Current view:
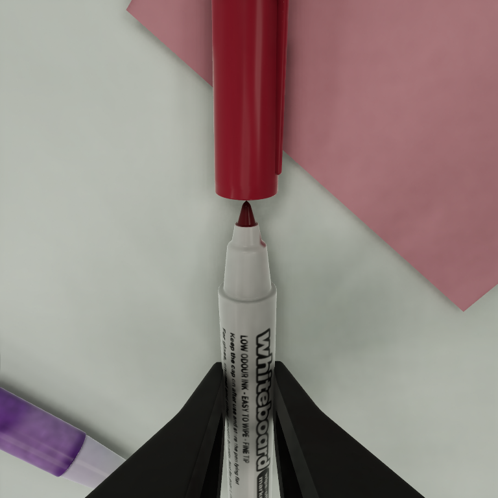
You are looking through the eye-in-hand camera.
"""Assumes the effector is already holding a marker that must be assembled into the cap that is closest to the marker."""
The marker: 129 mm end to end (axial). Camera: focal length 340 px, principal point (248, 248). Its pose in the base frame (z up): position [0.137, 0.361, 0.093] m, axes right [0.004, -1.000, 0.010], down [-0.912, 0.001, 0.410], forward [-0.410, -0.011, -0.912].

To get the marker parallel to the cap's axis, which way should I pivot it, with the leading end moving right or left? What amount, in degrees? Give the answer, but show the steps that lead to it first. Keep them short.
Leading end at (246, 200)
50 mm back along its center line: (248, 359)
If it were straight, that would be at (246, 355)
The difference has a component of 1.8 px right
At about 3.23 px/mm, that's 1.8 / 3.23 = 0.6 mm
Its back end leans asin(0.6 / 50) = 1° that way, so its leading end points left
Final answer: right, 1°
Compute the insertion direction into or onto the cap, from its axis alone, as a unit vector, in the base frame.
[1.00, 0.00, 0.01]
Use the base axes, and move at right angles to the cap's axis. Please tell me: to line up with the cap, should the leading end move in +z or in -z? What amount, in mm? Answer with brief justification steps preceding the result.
Move right ≈ 0.0 mm, along [0.00, -1.00, 0.00]
Move away from the camera ≈ 0.0 mm, along [0.01, 0.00, -1.00]
z: 0.0 × 0.0 + 0.0 × -1.0 = 0.0 mm
Final answer: 0.0 mm
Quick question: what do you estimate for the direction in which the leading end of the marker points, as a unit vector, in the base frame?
[1.00, 0.01, -0.04]
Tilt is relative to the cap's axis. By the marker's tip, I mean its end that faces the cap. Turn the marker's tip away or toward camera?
toward
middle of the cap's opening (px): (246, 191)
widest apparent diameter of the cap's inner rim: 55 px
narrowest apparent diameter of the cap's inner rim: 15 px
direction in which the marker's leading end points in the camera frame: [-0.01, -0.93, -0.38]
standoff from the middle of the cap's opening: 2.2 mm
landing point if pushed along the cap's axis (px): (246, 191)
